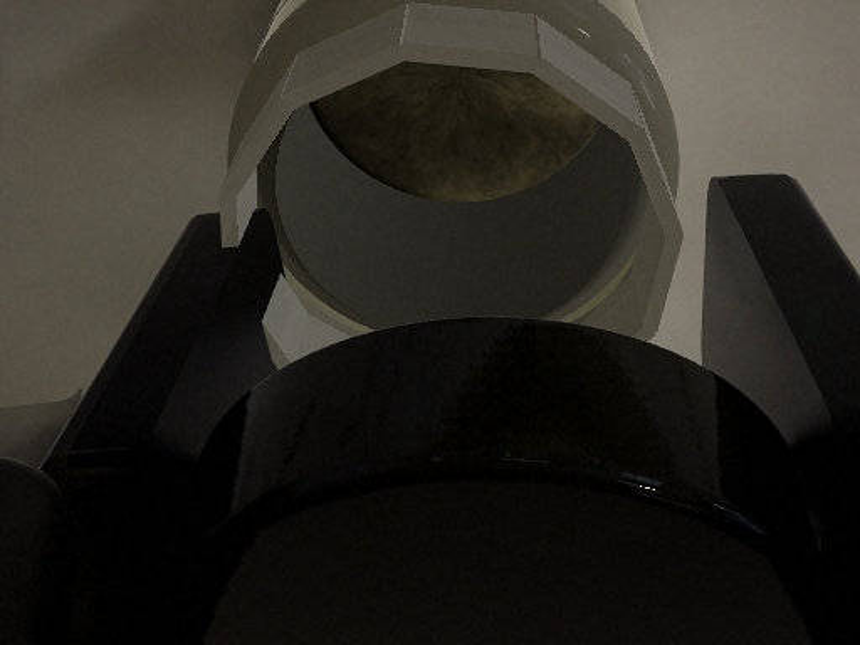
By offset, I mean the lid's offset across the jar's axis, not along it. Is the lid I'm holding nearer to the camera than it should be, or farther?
It's farther than it should be.

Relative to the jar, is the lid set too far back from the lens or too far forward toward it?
Too far back from the lens, 11.1 mm.

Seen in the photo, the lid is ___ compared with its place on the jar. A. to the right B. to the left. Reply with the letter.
A

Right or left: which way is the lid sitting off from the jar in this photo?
right

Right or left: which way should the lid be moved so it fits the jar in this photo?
left

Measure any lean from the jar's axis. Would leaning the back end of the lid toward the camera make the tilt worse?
No
